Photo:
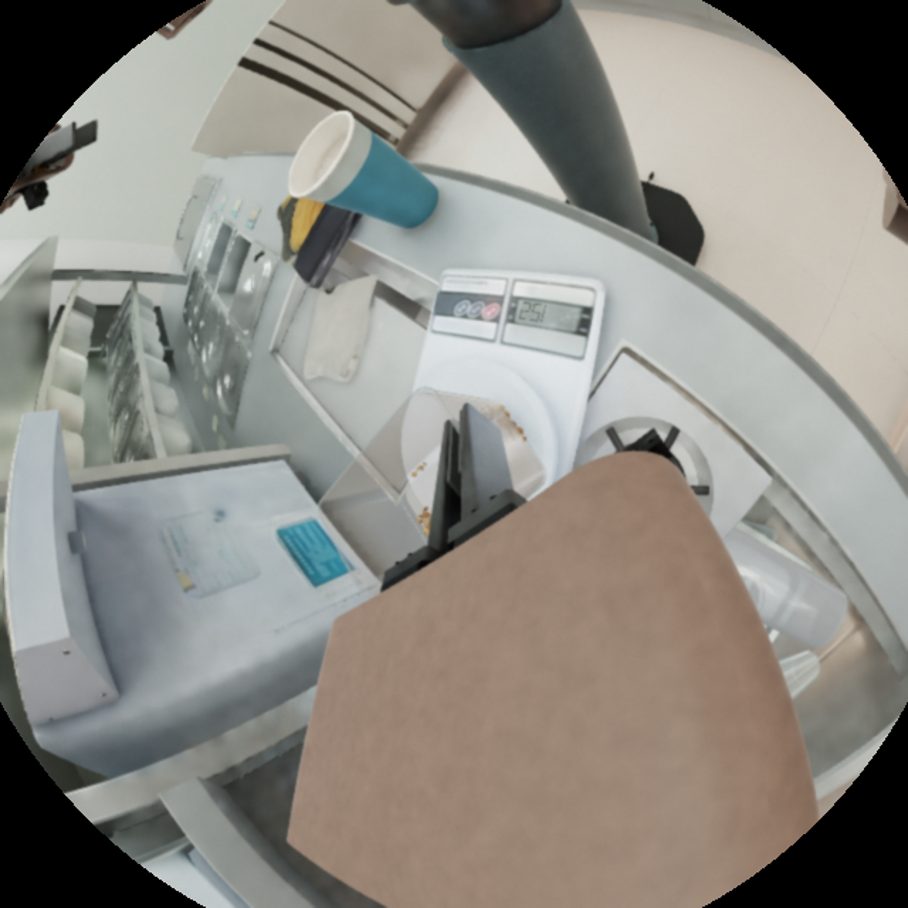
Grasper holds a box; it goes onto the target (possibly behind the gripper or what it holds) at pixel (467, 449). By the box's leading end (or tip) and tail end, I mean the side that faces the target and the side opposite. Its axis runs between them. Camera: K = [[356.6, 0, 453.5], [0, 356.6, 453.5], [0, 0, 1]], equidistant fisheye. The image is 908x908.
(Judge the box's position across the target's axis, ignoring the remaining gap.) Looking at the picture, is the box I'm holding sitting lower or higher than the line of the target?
lower
